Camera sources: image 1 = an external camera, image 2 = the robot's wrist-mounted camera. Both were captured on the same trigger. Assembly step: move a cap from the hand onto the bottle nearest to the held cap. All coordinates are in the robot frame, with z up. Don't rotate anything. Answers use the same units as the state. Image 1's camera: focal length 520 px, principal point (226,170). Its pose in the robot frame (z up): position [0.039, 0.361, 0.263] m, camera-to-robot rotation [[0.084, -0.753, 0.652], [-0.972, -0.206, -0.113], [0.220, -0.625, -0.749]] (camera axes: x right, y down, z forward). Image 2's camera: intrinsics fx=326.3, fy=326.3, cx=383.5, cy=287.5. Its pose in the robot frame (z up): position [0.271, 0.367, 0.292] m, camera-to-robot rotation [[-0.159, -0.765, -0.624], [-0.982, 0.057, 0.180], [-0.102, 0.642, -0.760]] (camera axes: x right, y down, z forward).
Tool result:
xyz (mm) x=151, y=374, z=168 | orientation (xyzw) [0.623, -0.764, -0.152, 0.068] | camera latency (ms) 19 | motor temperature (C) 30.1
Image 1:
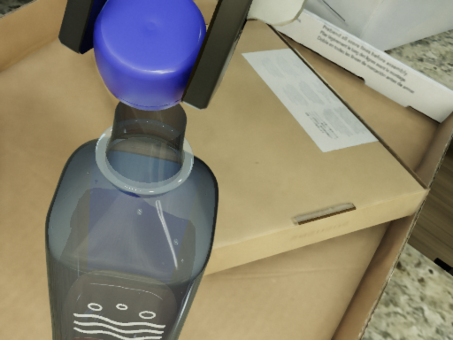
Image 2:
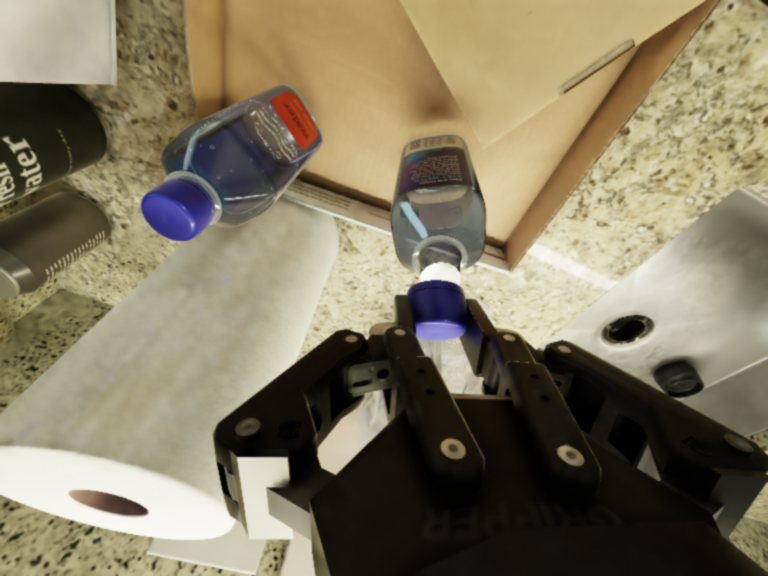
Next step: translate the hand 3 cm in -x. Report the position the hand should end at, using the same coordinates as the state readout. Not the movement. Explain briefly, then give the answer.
Now at x=151, y=374, z=168
Move by x=-30, y=0, z=0
x: 151 - 30 = 121
y: 374 + 0 = 374
z: 168 + 0 = 168
Answer: x=121, y=374, z=168

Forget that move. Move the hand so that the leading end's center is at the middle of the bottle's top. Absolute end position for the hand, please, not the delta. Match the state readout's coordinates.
x=147, y=371, z=152
